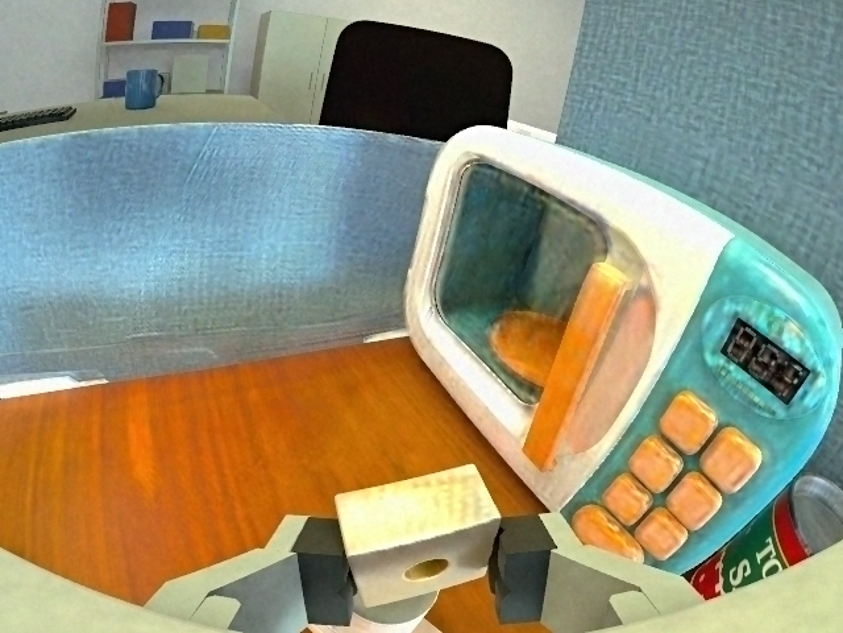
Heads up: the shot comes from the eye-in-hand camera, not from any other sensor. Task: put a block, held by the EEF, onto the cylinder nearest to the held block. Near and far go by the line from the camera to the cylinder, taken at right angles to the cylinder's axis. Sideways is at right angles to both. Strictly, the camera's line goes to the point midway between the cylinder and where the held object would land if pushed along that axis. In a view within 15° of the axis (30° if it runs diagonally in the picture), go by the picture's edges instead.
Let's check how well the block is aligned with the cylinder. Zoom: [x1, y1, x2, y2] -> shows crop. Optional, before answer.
[300, 393, 540, 633]
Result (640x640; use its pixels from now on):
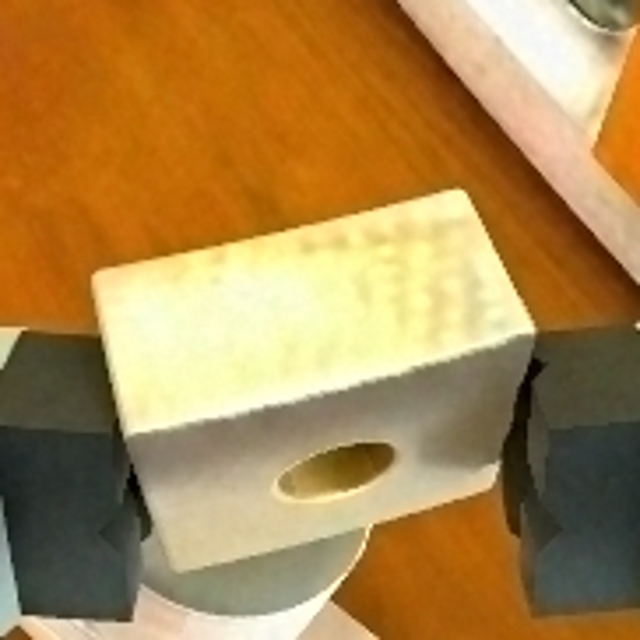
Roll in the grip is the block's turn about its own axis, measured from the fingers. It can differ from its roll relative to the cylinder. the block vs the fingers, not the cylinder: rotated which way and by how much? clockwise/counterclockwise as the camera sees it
counterclockwise, 16°
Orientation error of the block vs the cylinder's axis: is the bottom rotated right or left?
right
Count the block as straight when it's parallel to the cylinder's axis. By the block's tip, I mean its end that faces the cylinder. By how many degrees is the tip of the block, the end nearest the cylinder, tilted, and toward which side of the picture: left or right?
12° to the right
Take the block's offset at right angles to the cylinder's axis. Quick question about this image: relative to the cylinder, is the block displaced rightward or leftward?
It's displaced rightward.
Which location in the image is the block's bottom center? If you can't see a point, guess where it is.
(313, 468)
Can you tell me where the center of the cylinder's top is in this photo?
(232, 486)
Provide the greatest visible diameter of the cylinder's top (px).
292 px
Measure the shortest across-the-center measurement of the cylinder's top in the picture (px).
252 px
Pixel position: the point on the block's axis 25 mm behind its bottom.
(309, 333)
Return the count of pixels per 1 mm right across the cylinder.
10.1
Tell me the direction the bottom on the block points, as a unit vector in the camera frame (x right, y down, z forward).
[0.00, 0.85, 0.53]
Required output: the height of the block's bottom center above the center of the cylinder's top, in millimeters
12.5 mm
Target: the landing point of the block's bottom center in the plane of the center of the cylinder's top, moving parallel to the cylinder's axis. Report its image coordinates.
(287, 514)
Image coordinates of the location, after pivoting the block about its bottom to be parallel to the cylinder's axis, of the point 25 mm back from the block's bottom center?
(382, 338)
